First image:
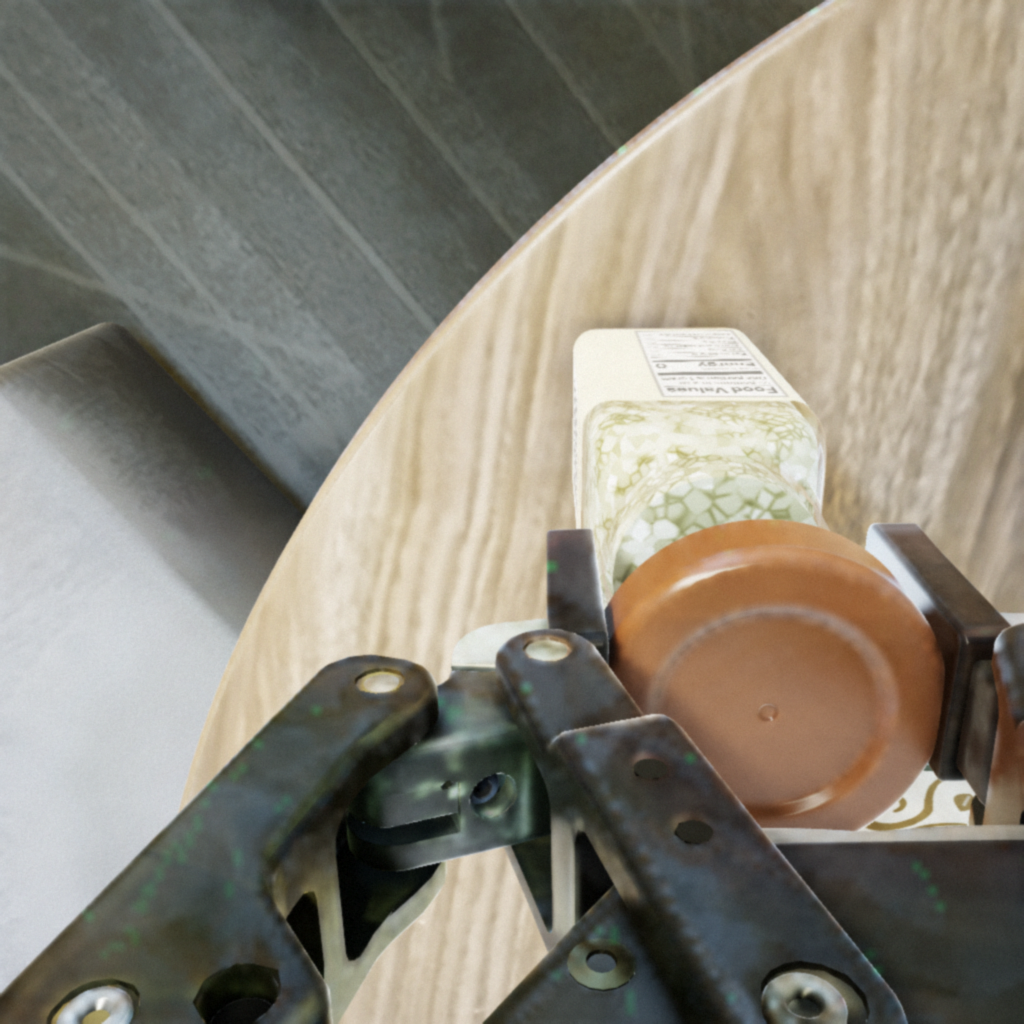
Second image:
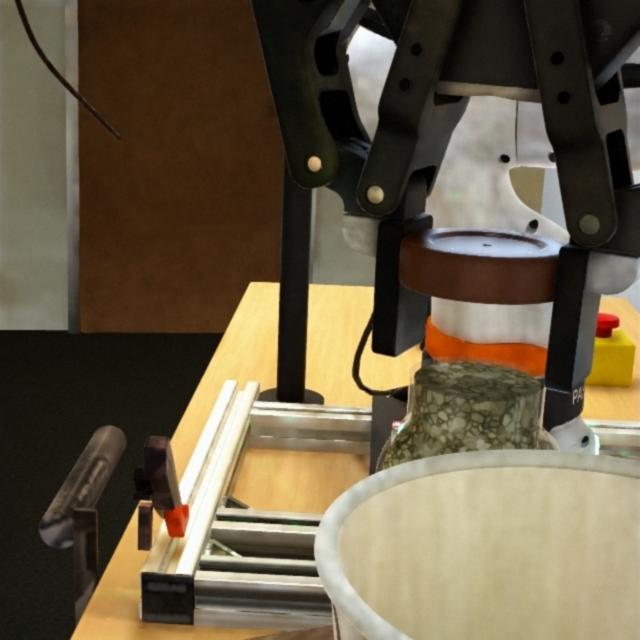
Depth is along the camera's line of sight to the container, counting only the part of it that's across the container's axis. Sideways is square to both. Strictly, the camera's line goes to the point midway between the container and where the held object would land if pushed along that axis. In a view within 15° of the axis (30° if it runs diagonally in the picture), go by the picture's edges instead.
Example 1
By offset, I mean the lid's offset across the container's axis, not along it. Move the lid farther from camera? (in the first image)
No

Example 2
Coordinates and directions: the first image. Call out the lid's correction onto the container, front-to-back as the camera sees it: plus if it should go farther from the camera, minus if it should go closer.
-2.2 mm
